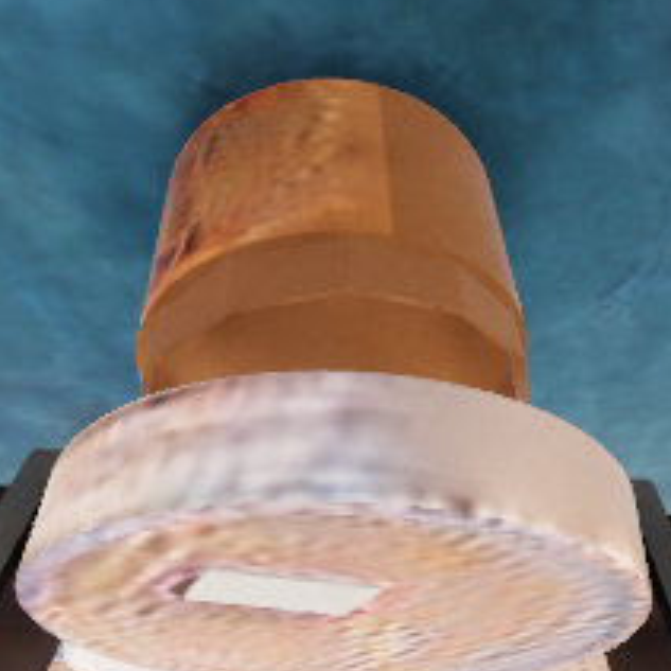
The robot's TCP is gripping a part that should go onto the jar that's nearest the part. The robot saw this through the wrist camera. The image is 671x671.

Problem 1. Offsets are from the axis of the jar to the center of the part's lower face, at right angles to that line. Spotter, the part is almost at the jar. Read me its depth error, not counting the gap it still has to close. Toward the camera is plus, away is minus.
+16.1 mm
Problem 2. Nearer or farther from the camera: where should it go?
farther
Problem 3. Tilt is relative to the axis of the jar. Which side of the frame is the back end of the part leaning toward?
Left
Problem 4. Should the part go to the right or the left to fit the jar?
It should go to the left.
